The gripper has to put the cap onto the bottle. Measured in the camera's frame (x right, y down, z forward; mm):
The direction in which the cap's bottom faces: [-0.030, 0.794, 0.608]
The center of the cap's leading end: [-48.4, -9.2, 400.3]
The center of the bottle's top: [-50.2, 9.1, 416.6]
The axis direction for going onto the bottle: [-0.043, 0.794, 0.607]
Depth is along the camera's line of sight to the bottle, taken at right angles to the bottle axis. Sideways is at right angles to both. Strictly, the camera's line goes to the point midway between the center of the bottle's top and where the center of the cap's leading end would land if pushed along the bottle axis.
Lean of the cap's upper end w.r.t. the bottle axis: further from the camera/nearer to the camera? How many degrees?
0 degrees
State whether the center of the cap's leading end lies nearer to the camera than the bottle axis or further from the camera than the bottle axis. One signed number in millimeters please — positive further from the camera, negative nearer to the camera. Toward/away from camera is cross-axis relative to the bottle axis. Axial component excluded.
-1.9
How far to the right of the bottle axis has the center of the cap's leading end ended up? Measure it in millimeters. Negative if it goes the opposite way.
0.5
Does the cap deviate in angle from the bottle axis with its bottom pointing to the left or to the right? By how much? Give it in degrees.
Right, 1 degree
